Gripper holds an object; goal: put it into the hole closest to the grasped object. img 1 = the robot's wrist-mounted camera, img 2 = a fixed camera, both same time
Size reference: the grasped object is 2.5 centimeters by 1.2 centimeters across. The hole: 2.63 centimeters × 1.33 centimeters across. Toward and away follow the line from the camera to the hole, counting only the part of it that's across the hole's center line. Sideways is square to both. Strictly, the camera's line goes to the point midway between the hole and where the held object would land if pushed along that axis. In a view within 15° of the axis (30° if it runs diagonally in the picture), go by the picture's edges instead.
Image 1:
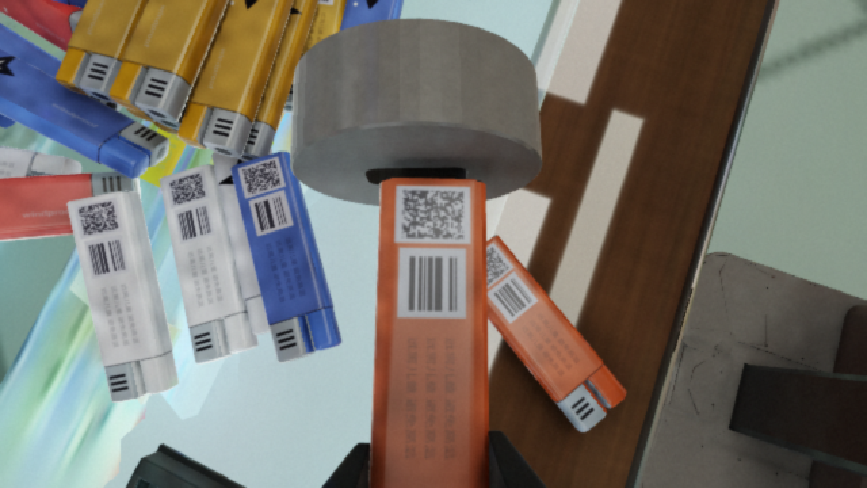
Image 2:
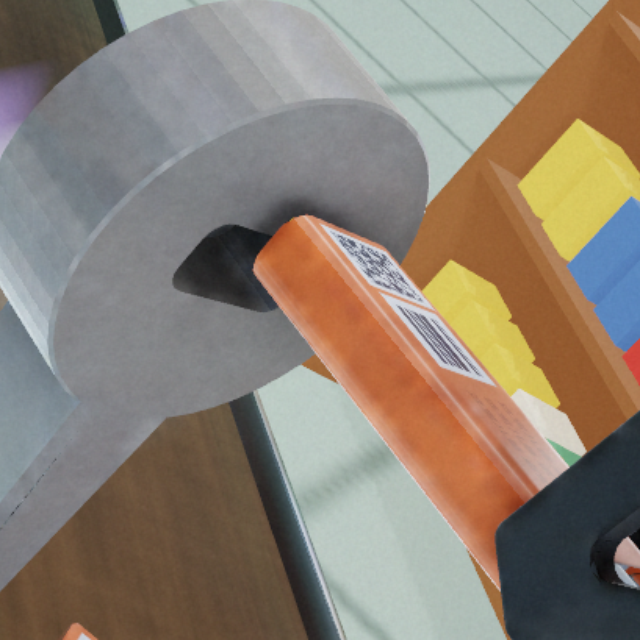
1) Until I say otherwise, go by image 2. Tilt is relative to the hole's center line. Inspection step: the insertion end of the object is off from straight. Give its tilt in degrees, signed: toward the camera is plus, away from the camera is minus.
-2°

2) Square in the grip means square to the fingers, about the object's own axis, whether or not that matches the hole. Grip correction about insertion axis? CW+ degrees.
-2°

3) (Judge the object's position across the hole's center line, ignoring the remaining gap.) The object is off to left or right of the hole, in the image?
Right

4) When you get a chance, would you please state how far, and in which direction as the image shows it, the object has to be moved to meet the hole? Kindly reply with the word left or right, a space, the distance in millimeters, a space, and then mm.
left 9 mm

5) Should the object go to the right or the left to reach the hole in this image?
The left

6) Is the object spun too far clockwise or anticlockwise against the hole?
clockwise

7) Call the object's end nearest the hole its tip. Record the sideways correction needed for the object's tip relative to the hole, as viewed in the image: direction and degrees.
Right, 2°

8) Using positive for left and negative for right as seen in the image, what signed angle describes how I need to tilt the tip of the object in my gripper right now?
-2°

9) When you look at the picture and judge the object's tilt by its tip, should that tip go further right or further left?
The tip should go further right.
